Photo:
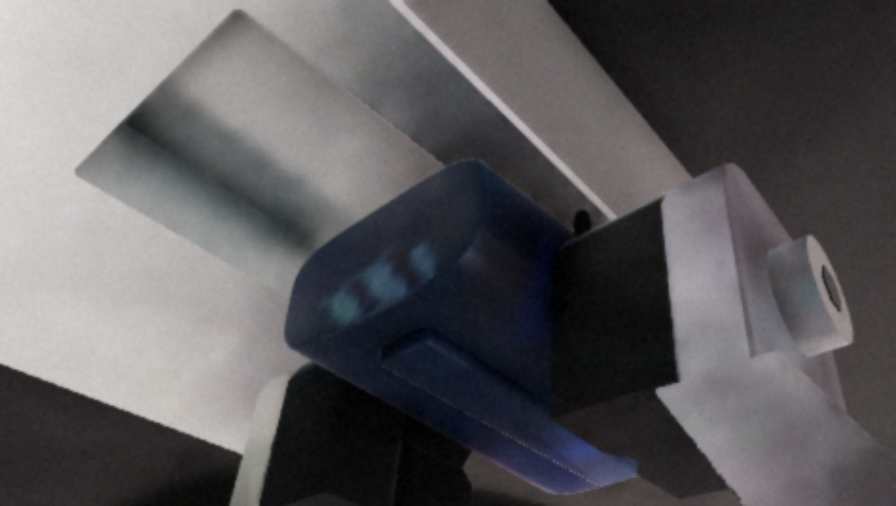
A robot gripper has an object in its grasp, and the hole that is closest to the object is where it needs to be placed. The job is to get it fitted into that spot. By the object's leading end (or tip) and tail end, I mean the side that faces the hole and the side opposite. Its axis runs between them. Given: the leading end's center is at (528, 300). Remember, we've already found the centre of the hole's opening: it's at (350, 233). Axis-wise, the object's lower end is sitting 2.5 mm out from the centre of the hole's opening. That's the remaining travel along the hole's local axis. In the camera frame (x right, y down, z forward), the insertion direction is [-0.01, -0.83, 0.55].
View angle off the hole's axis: 49.5 degrees
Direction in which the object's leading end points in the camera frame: [0.00, -0.85, 0.53]
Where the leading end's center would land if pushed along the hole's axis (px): (528, 281)

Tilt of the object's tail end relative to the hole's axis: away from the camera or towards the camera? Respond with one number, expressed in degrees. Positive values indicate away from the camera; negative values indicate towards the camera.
1.2

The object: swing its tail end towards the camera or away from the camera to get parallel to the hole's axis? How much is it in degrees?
1.2 degrees towards

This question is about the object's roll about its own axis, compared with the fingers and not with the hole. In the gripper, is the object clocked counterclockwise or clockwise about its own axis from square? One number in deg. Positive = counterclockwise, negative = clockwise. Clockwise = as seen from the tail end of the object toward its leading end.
0.3

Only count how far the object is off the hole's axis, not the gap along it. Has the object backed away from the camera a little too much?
Yes
